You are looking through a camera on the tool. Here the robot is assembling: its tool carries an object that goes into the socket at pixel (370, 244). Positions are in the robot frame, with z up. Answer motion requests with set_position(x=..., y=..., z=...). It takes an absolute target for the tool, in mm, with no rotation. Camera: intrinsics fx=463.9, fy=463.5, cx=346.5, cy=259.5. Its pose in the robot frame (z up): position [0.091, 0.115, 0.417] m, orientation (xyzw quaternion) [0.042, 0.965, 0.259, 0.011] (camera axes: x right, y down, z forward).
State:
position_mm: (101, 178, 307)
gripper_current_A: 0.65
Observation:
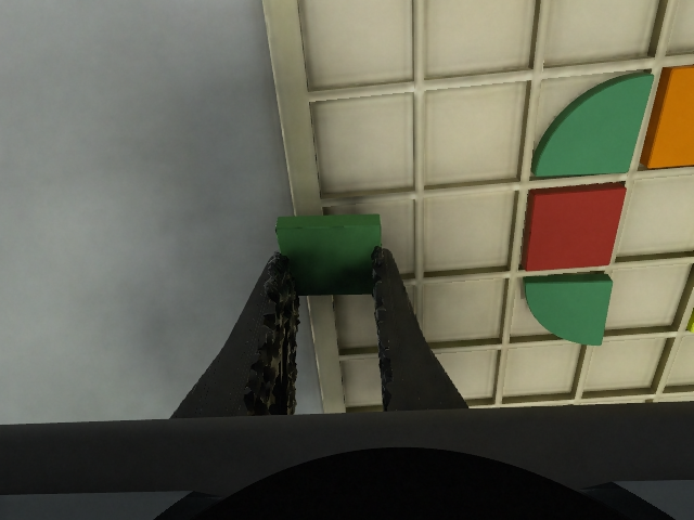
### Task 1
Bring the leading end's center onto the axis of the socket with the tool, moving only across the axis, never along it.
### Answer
set_position(x=90, y=185, z=307)

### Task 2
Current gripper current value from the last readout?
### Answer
0.65 A

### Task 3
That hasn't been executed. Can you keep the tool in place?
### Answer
set_position(x=101, y=178, z=307)
